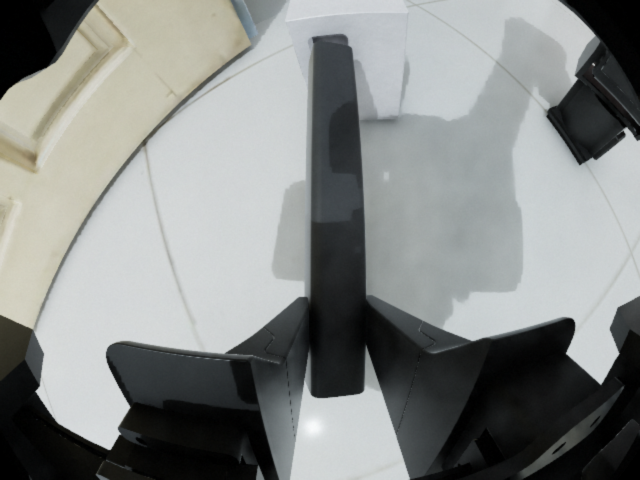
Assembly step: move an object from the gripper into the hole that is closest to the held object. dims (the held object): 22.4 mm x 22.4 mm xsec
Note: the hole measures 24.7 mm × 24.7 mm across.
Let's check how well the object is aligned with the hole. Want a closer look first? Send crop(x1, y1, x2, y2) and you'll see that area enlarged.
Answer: crop(230, 0, 430, 200)
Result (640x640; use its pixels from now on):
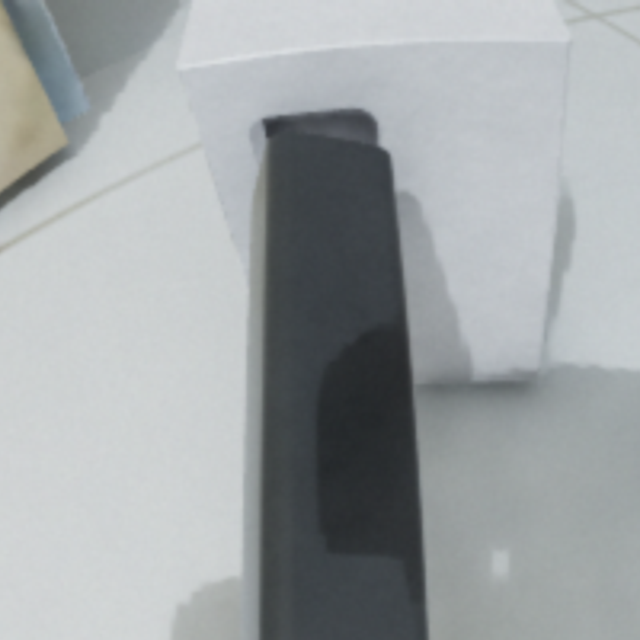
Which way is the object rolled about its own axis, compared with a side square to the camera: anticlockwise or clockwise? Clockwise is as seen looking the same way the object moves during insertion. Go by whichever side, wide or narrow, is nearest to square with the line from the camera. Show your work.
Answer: Across its leading end, its midline runs from (258, 170) to (379, 189)
Square to the camera, that would run from (257, 181) to (381, 178)
So it's rolled about 15° clockwise
Answer: Clockwise
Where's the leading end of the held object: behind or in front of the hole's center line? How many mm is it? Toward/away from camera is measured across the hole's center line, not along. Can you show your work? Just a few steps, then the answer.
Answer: Leading end at (319, 179), hole at (318, 160)
Gap along the axis ≈ 15.3 mm
Pushed straight in, it lands at (319, 135)
Its miss has a component of 24.8 px toward the viewer
Scale that way ≈ 3.85 px/mm
Offset = 24.8 / 3.85 = 6.4 mm
Answer: 6.4 mm in front
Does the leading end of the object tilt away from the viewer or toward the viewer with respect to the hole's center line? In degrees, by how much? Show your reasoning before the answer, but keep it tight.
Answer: If it were straight, the object would be seen about 37° from end-on
It's seen about 41° from end-on
Its rear end leans 41 - 37 = 4° away from the viewer, so its leading end points toward the viewer
Answer: 4 degrees toward
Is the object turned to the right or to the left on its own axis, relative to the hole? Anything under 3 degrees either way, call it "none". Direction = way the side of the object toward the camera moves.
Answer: Right
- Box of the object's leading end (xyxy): [248, 125, 397, 228]
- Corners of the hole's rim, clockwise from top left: (244, 120), (375, 106), (386, 199), (268, 210)
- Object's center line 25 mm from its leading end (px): (322, 273)
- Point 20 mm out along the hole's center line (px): (318, 219)
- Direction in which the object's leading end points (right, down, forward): [0.00, -0.99, 0.15]
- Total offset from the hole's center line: 6.4 mm
